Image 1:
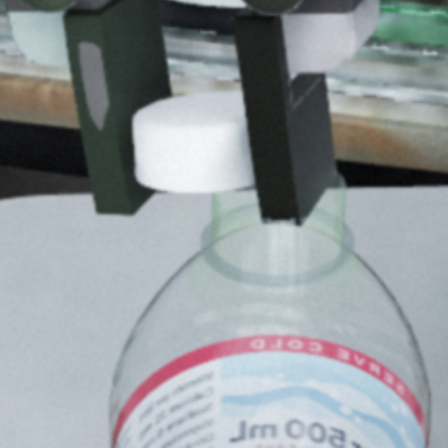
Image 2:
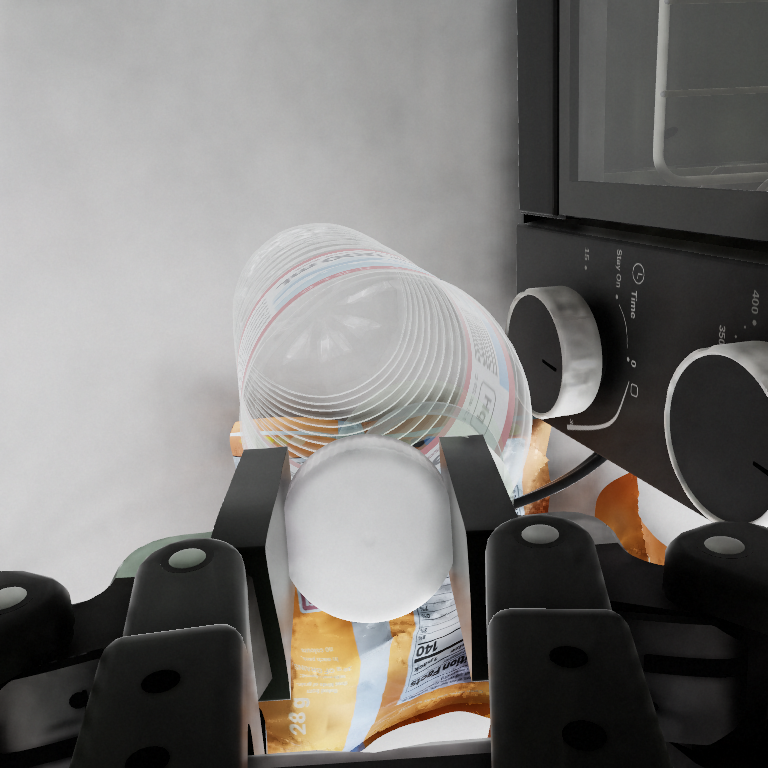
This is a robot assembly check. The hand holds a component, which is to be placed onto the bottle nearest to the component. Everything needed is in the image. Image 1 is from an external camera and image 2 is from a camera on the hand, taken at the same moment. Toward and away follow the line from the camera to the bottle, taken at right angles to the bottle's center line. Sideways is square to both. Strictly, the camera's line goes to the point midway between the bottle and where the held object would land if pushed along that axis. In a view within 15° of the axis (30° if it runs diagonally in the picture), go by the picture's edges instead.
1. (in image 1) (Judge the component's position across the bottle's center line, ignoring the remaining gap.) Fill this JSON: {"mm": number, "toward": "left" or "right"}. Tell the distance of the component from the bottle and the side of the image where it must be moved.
{"mm": 11.8, "toward": "right"}

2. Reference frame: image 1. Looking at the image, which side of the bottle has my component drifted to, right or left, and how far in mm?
Left, 11.8 mm

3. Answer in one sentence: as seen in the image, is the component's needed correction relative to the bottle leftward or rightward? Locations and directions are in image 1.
Its needed correction is rightward.

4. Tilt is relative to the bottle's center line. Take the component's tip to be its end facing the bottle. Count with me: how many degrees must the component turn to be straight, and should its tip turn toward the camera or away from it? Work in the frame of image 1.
12 degrees, away from the camera.

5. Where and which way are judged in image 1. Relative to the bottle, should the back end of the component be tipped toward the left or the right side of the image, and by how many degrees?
Toward the right side, 4 degrees

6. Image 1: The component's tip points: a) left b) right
b

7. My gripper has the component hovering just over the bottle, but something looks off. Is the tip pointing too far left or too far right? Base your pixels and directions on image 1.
Too far right.

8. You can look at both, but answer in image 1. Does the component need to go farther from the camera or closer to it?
Closer to the camera, by 4.7 mm.
